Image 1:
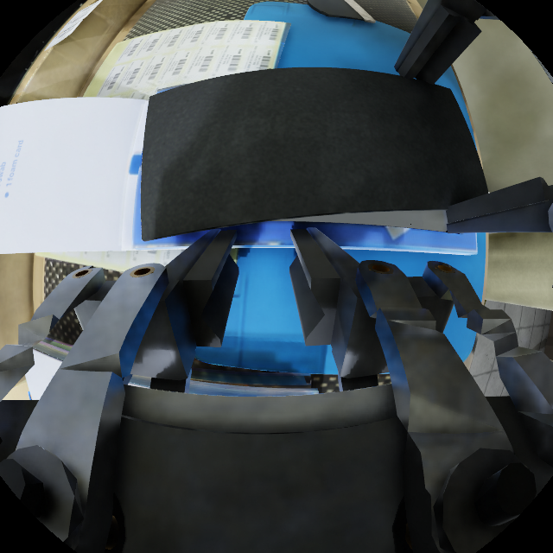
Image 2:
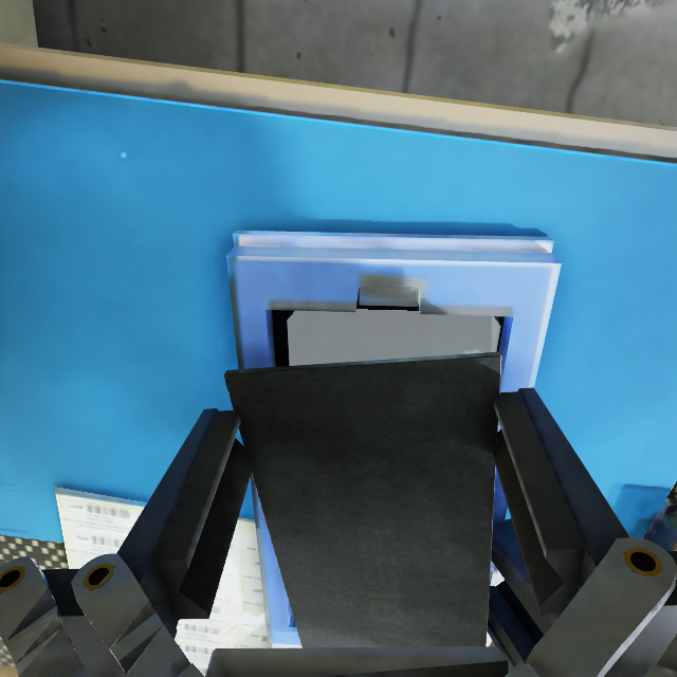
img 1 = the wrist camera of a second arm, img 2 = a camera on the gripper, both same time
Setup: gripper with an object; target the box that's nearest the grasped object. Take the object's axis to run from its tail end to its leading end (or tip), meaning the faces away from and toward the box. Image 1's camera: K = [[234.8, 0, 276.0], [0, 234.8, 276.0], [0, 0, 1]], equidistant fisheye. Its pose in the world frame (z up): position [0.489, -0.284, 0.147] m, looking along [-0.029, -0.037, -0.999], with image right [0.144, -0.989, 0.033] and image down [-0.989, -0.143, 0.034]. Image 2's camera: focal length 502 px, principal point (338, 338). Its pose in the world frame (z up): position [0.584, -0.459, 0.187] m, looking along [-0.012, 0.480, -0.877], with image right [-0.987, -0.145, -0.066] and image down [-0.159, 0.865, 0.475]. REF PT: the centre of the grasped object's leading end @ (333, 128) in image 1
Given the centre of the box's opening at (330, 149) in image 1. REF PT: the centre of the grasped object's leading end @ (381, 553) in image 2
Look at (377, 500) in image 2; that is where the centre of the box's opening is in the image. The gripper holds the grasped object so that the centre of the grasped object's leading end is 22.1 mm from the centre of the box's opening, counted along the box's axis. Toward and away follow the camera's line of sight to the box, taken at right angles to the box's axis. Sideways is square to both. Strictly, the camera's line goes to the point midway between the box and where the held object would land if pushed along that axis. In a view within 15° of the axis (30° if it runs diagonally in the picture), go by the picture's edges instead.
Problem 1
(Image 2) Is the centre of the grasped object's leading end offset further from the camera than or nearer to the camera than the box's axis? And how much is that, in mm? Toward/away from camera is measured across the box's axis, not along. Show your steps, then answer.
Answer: Image 2: leading end at (381, 553), box at (377, 500)
Image 1: leading end at (333, 128), box at (330, 149)
Let g be the gap along the axis, d the offset away from image 2's camera, and s the offset to the right in image 2
s ≈ 1.1 mm
In image 2 it looks 18.9 mm out along the axis: 0.72 g + 0.69 d = 18.9
In image 1 it looks 9.4 mm out along the axis: 0.54 g - 0.41 d - 0.73 s = 9.4
Solving: g = 22.1 mm, d = 4.3 mm
Answer: Further, 4.3 mm
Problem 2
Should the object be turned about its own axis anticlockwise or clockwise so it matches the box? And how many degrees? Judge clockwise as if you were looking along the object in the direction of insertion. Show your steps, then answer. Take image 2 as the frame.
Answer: Across its leading end, its midline runs from (277, 556) to (490, 550)
Matched to the box, that would run from (275, 548) to (489, 559)
So it's rolled about 7° anticlockwise
Answer: Clockwise, 7°
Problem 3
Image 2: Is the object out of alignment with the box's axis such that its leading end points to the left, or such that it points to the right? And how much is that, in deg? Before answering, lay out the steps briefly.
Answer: Leading end at (381, 553)
10 mm back along its center line: (381, 578)
If it were straight, that would be at (381, 577)
The difference has a component of 0.1 px to the right
At about 2.83 px/mm, that's 0.1 / 2.83 = 0.0 mm
Its tail end leans asin(0.0 / 10) = 0° that way
Answer: 0°
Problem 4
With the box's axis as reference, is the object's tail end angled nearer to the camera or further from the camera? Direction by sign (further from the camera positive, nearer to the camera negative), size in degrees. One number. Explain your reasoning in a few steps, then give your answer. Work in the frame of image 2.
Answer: Leading end at (381, 553)
10 mm back along its center line: (381, 578)
If it were straight, that would be at (381, 577)
The difference has a component of 0.8 px further from the camera
At about 1.84 px/mm, that's 0.8 / 1.84 = 0.4 mm
Its tail end leans asin(0.4 / 10) = 2° that way, so its leading end points nearer to the camera
Answer: +2
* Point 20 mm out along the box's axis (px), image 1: (340, 129)
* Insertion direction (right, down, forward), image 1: [-0.03, -0.03, 1.00]
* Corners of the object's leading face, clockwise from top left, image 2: (224, 370), (500, 351), (483, 673), (310, 672)
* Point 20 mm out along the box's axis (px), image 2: (378, 540)
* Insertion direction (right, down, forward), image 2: [0.07, -0.48, 0.88]
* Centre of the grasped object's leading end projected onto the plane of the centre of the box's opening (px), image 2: (380, 507)
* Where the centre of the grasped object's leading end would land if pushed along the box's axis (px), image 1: (322, 150)
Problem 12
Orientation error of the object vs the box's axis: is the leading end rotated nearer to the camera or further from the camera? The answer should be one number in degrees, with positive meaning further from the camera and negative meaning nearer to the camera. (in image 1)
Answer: +1
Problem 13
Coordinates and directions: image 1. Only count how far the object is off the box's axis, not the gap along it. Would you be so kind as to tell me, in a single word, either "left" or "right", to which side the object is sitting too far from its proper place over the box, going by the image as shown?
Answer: left
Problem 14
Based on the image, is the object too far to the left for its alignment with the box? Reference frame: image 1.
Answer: Yes
